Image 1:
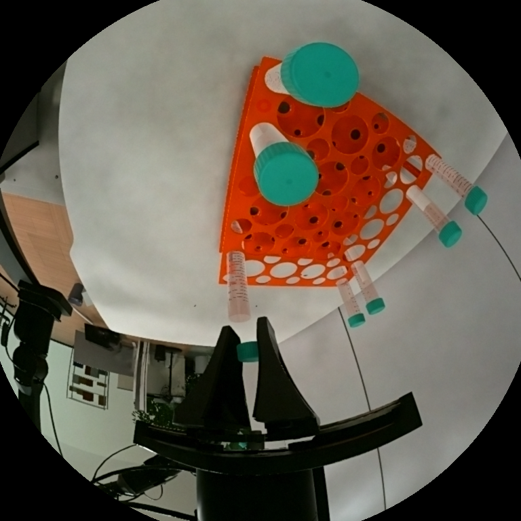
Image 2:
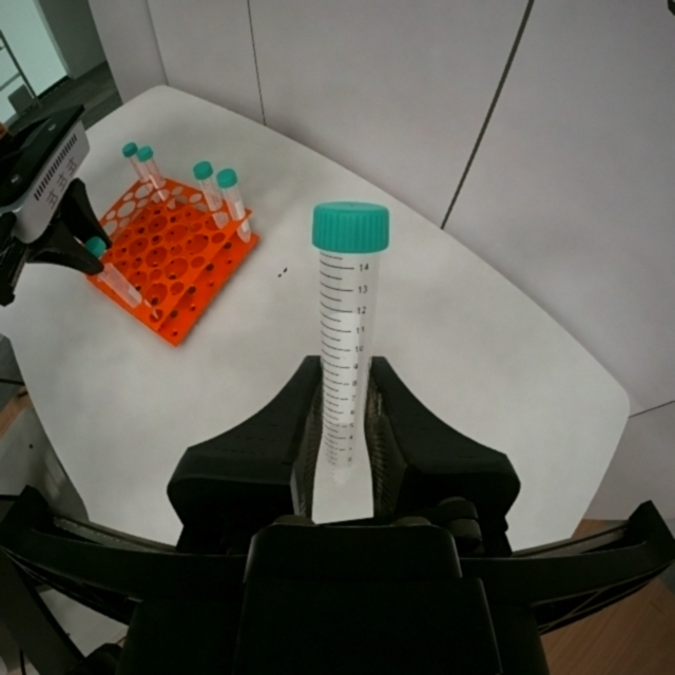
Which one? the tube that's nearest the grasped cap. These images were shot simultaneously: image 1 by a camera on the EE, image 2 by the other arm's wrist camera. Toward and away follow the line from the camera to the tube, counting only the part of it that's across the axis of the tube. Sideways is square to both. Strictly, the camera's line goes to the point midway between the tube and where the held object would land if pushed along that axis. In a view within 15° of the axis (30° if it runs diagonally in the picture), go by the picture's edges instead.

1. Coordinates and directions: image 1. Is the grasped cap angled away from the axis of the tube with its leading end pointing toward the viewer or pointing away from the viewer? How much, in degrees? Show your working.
If it were straight, the grasped cap would be seen about 76° from end-on
It's seen about 75° from end-on
Its rear end leans 76 - 75 = 1° toward the viewer, so its leading end points away from the viewer
Answer: away, 1°
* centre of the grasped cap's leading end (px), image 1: x=251, y=345
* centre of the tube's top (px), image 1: x=239, y=318
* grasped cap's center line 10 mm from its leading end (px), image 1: x=253, y=359
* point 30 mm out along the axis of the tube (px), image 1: x=242, y=358
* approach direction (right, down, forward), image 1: [-0.11, -0.77, 0.63]
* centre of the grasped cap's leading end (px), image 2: x=97, y=251
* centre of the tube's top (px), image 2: x=105, y=270
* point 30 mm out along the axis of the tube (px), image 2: x=88, y=252
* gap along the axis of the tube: 21.4 mm
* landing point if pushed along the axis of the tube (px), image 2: x=108, y=264
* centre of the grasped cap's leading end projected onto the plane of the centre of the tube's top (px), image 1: x=248, y=317
